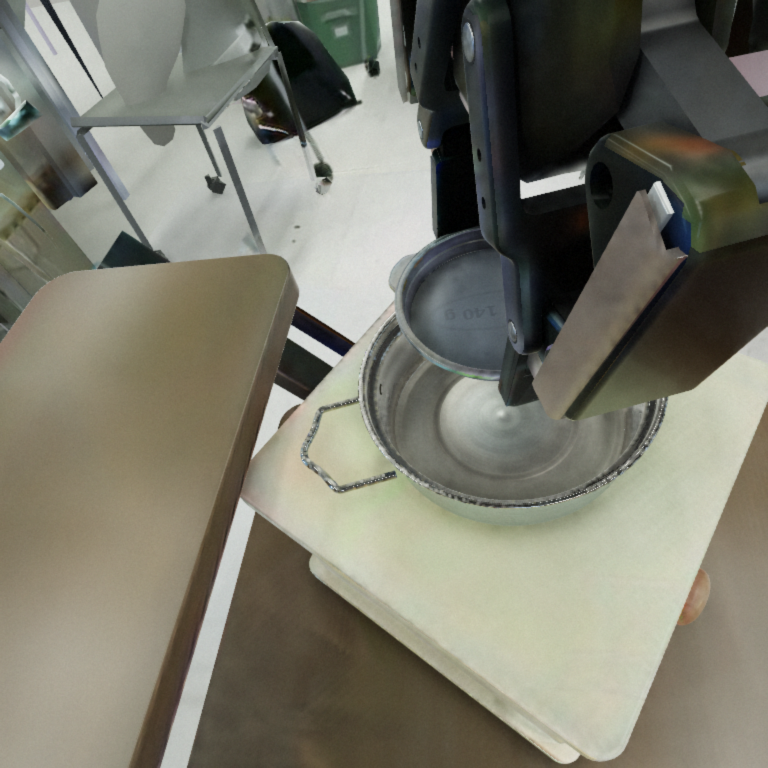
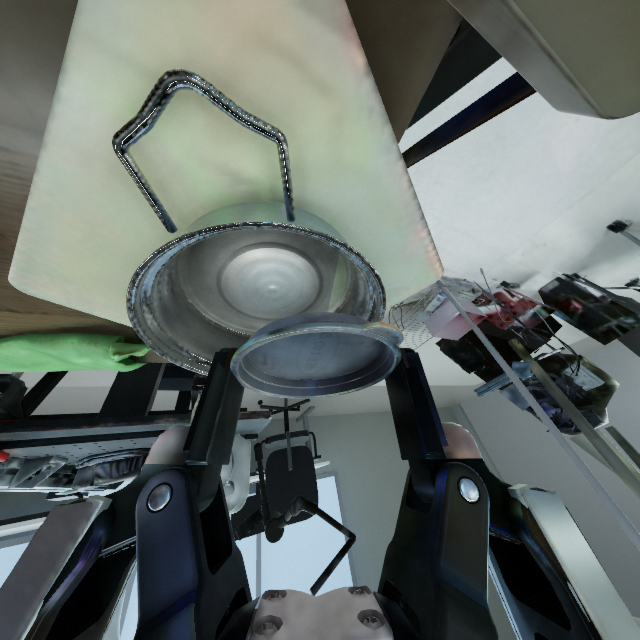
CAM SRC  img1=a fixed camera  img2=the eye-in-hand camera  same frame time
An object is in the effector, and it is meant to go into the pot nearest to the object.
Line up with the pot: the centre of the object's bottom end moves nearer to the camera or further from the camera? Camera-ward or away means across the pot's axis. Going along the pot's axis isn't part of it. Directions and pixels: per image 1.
nearer

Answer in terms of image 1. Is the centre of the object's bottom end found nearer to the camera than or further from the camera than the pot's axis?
further

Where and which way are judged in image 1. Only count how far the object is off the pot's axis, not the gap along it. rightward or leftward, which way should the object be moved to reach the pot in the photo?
rightward

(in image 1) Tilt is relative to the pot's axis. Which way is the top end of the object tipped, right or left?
It's tipped right.

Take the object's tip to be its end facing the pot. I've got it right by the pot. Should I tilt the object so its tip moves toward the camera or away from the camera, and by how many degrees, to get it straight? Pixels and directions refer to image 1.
Tip toward the camera, 4°

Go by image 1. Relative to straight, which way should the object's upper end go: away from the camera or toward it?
Its upper end should go away from the camera.
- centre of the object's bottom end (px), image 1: (494, 309)
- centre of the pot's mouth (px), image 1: (503, 368)
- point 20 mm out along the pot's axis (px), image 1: (502, 327)
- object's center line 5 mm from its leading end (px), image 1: (495, 299)
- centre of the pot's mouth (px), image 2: (274, 334)
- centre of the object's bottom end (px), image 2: (316, 354)
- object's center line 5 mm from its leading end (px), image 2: (317, 364)
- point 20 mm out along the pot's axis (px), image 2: (276, 377)
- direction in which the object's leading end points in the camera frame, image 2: [-0.08, -0.80, 0.60]
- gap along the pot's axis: 10.5 mm
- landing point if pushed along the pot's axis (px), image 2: (312, 334)
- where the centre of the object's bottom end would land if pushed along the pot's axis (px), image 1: (495, 330)

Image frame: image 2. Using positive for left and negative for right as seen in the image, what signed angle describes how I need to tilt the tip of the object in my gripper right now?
5°

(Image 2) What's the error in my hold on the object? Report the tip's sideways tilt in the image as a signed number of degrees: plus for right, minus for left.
5°

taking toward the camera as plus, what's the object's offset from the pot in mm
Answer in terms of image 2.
-3.3 mm

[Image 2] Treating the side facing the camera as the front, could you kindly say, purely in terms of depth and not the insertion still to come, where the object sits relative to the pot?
Behind it
